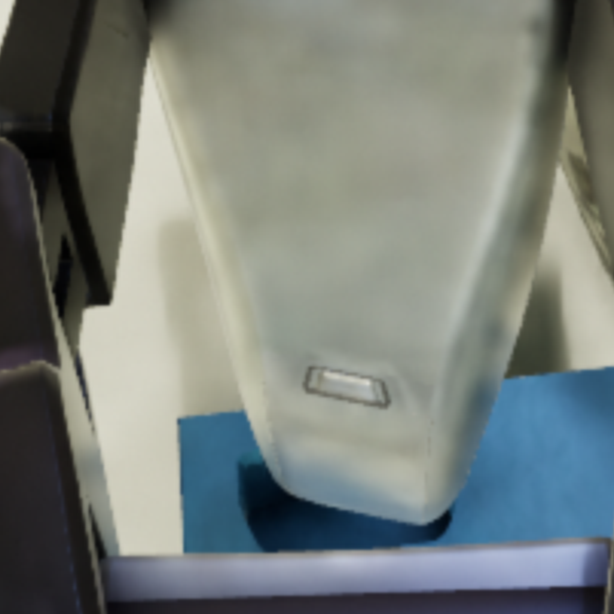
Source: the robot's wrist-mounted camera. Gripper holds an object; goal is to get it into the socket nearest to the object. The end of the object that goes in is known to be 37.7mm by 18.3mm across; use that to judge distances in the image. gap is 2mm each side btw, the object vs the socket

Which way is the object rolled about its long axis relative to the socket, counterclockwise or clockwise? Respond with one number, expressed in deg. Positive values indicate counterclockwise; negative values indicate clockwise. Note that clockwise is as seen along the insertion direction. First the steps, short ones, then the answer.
Across its leading end, its midline runs from [328, 479] to [404, 496]
Matched to the socket, that would run from [327, 492] to [405, 483]
So it's rolled about 20° clockwise
=> -20

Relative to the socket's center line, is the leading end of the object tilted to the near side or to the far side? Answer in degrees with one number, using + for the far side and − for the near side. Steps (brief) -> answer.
If it were straight, the object would be seen about 24° from end-on
It's seen about 19° from end-on
Its tail end leans 24 - 19 = 5° to the near side, so its leading end points to the far side
=> 5

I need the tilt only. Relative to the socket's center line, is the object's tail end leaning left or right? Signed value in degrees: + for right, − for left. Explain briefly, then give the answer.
Leading end at [366, 488]
50 mm back along its center line: [362, 381]
If it were straight, that would be at [362, 353]
The difference has a component of 1.7 px left
At about 6.31 px/mm, that's 1.7 / 6.31 = 0.3 mm
Its tail end leans asin(0.3 / 50) = 0° that way
=> 0
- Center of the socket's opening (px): [349, 492]
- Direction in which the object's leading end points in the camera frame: [0.04, 0.59, 0.81]
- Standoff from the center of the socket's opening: 3.0 mm
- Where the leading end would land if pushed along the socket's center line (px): [366, 494]
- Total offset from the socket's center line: 3.2 mm
